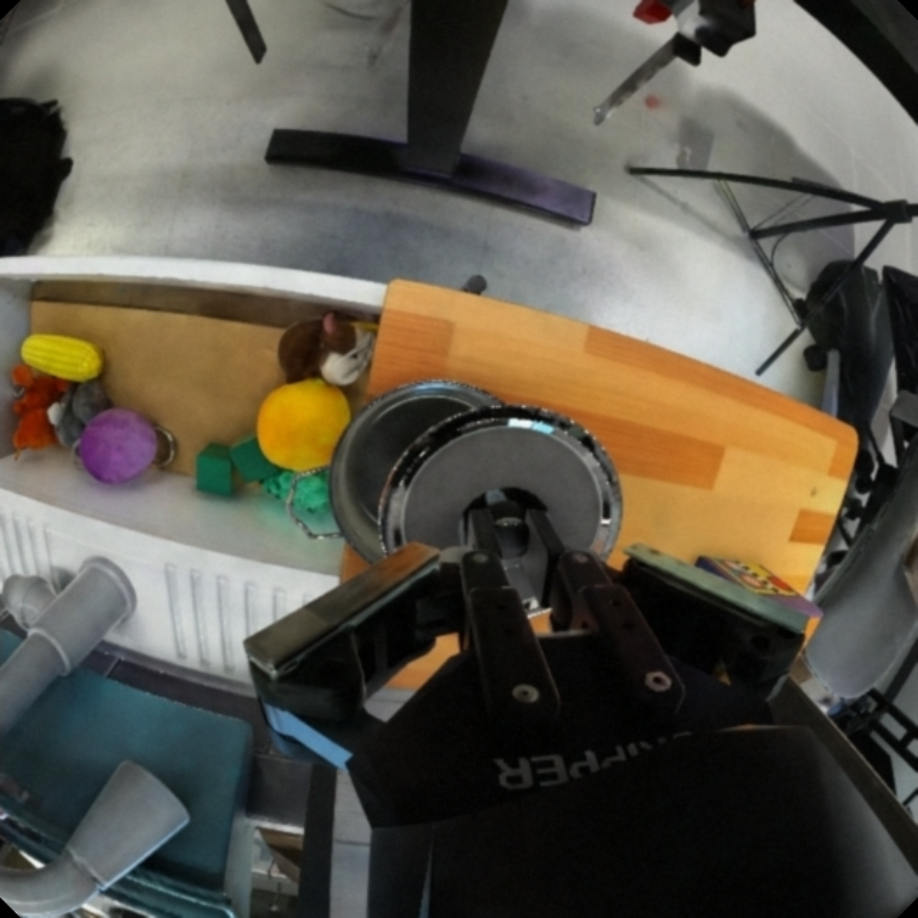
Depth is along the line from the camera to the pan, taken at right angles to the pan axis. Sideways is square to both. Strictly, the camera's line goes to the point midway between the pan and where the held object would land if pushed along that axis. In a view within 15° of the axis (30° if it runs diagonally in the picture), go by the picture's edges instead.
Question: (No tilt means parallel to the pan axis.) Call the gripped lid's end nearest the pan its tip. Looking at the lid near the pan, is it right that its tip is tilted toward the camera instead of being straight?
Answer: Yes

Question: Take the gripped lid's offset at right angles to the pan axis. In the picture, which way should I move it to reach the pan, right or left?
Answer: left

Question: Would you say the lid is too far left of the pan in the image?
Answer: No

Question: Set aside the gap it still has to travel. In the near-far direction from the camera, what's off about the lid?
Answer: It's too far from the camera.

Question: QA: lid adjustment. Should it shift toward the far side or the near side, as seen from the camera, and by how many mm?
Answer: Near side, 13.0 mm

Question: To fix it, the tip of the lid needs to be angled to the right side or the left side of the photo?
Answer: It needs to be angled to the left side.
